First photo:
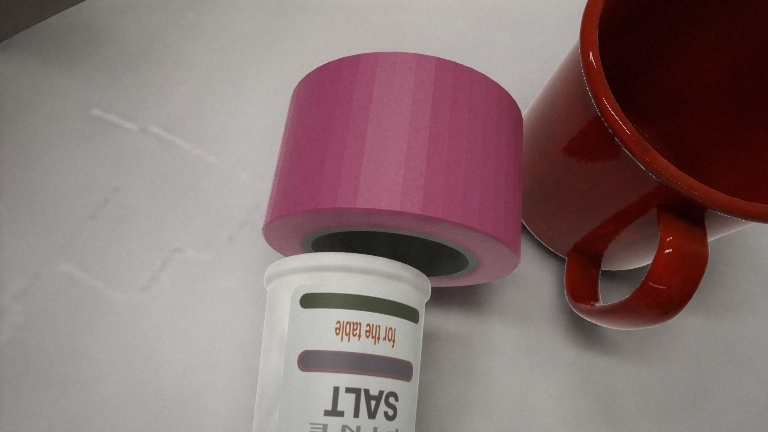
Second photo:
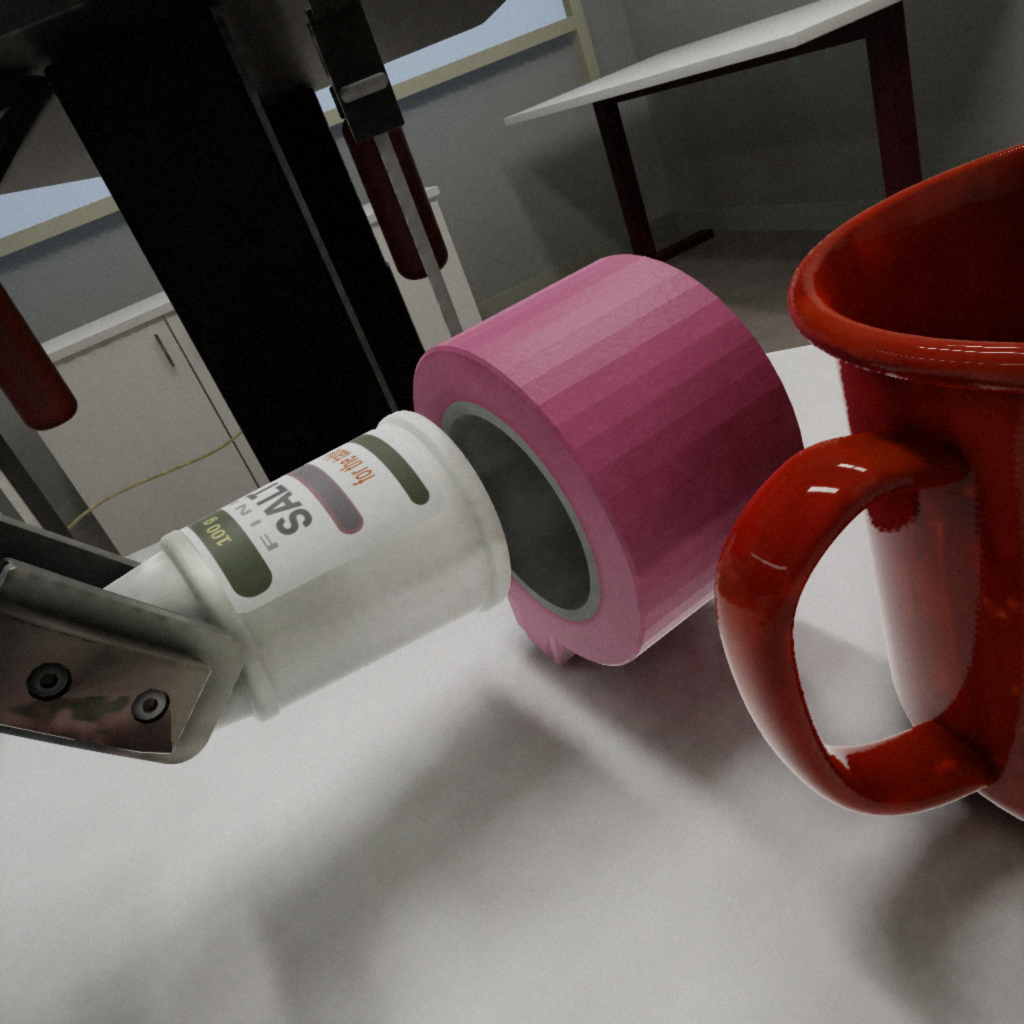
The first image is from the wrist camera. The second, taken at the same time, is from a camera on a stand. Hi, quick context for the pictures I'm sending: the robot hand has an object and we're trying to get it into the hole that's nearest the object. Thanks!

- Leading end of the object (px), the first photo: (349, 278)
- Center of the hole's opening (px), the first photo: (389, 257)
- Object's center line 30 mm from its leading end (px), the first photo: (337, 395)
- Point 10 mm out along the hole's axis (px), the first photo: (385, 291)
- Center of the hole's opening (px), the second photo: (515, 514)
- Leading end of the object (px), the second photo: (448, 508)
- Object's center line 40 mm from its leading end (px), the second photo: (270, 604)
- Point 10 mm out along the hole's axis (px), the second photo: (475, 540)
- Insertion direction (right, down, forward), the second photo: [0.79, -0.51, 0.35]
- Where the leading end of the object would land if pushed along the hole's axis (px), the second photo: (482, 487)
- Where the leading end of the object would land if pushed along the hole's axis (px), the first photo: (353, 248)

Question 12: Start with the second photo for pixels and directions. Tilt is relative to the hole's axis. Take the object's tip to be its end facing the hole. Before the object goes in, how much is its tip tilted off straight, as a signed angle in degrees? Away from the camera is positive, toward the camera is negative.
+4°

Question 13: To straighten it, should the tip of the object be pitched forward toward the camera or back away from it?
The tip should be pitched forward toward the camera.

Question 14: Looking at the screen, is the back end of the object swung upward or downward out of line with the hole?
upward

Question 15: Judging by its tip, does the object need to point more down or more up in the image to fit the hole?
up

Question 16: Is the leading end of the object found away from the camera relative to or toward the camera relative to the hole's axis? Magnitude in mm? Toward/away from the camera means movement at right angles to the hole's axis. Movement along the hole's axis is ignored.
Away, 8 mm

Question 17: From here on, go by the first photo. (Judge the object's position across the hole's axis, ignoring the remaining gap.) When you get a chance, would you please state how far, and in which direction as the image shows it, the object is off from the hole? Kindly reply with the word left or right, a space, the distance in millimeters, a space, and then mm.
left 10 mm

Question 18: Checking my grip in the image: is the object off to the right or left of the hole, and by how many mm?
Left, 10 mm
